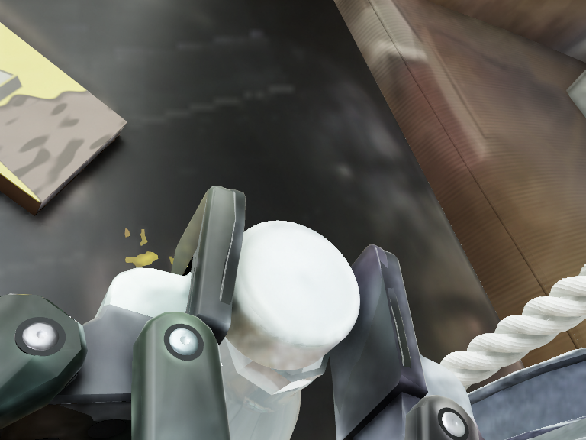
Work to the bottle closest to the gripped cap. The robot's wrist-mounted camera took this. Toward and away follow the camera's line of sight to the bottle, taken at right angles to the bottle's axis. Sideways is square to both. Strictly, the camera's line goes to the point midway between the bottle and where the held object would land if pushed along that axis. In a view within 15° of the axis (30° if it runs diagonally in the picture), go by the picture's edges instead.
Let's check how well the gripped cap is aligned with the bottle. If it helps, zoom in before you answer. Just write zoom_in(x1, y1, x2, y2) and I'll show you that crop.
zoom_in(130, 160, 410, 440)
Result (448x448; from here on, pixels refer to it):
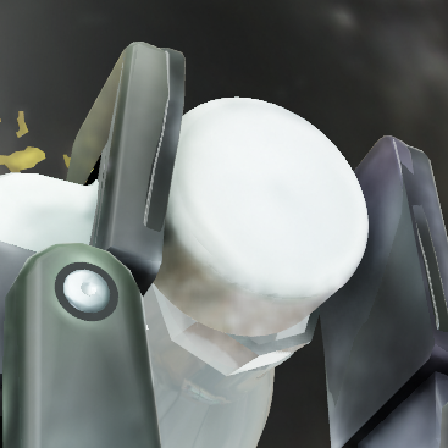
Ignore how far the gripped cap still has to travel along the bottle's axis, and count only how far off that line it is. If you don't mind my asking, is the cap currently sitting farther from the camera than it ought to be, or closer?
closer
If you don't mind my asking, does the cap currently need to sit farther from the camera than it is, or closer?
farther
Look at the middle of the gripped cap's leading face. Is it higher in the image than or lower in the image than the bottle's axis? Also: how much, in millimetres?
6.0 mm higher
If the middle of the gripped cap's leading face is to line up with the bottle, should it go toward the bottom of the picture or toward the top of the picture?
Down
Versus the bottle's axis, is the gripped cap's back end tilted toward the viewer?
Yes
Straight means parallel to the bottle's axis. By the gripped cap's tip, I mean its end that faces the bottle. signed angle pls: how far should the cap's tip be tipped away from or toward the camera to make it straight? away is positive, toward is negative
-5°
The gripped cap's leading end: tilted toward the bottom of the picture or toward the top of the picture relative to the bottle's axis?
Down
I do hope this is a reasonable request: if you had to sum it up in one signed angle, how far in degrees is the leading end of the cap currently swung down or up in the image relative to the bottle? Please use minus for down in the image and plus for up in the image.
-6°
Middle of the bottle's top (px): [256, 270]
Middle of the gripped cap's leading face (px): [232, 232]
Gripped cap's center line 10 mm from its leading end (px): [264, 195]
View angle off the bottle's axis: 42°
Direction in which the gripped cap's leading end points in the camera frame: [-0.43, 0.57, 0.70]
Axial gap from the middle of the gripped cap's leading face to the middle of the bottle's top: 3.8 mm
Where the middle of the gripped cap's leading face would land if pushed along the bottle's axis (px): [217, 244]
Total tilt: 8°
